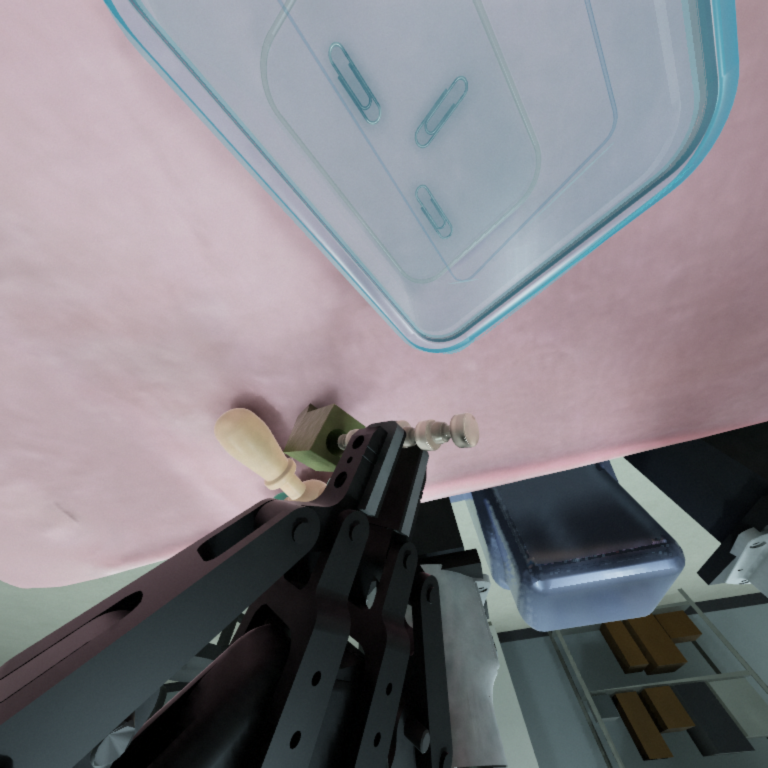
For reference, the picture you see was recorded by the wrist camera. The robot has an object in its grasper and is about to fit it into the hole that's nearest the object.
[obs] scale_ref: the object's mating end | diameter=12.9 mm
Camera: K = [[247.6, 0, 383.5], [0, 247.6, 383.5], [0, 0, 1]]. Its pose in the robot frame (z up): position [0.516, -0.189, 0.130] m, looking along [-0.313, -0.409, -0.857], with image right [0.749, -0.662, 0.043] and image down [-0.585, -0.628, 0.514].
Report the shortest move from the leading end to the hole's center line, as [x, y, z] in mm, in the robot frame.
[-0.4, 1.7, 0.6]
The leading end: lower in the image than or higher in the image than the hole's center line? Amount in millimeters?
lower, 0.4 mm
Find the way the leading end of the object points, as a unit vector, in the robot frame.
[-0.86, 0.05, -0.50]
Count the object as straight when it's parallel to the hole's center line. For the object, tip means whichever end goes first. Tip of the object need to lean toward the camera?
No
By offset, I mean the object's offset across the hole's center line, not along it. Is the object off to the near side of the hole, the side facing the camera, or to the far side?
far
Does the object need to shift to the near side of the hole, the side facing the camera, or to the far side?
near
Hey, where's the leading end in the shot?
x=342, y=442
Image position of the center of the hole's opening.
x=338, y=442
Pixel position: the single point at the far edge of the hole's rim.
x=349, y=440
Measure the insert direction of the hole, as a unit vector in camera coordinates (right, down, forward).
[-0.66, 0.23, 0.72]
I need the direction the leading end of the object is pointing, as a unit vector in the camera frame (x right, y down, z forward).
[-0.70, 0.21, 0.68]
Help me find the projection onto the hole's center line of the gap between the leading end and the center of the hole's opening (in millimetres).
2.5 mm
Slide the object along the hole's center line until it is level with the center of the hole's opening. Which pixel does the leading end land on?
x=340, y=442
